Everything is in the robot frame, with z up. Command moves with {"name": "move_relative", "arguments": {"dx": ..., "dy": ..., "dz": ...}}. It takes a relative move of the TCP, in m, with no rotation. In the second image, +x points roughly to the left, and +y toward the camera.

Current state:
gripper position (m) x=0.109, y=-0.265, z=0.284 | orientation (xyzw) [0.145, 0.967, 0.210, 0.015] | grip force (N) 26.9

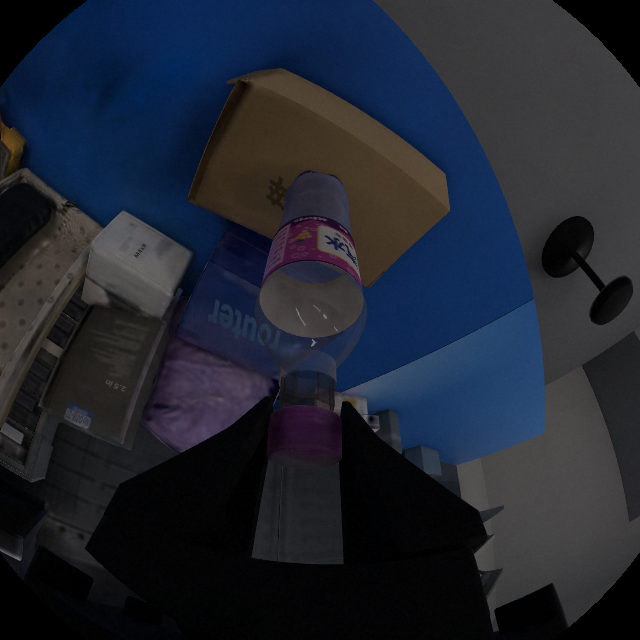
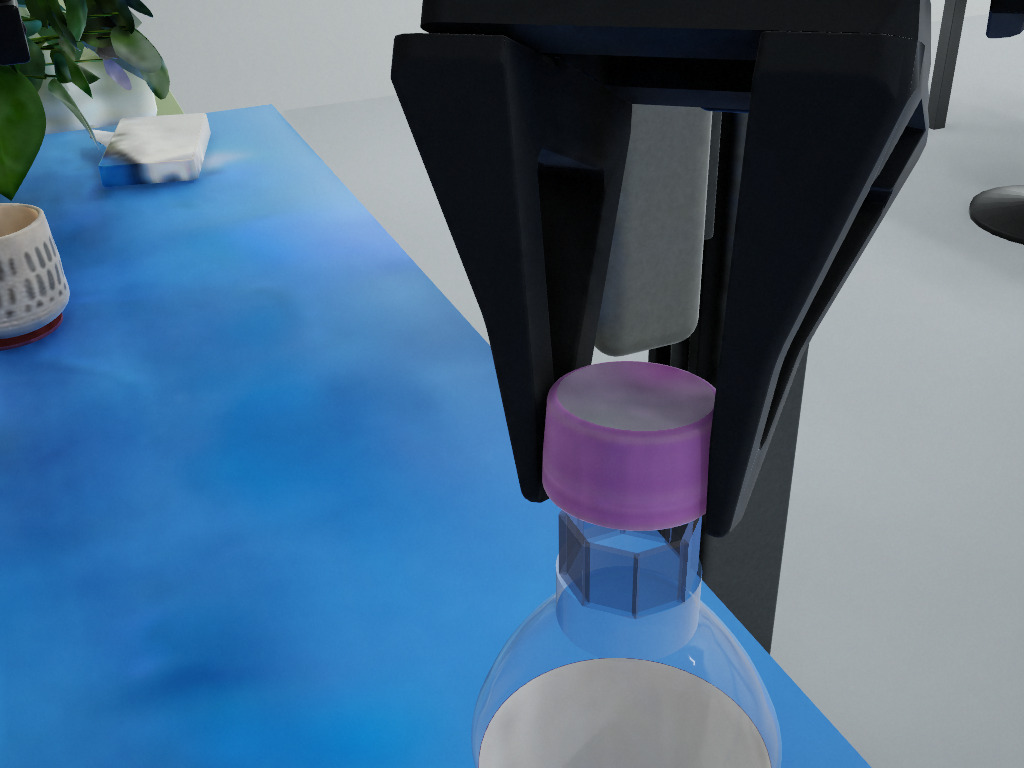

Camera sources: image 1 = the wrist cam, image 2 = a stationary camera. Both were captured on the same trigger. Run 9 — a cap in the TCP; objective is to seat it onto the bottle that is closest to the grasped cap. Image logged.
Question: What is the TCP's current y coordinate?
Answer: -0.265 m
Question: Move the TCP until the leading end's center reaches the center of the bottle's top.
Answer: {"name": "move_relative", "arguments": {"dx": 0.000, "dy": 0.000, "dz": -0.006}}
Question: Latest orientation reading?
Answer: [0.145, 0.967, 0.210, 0.015]
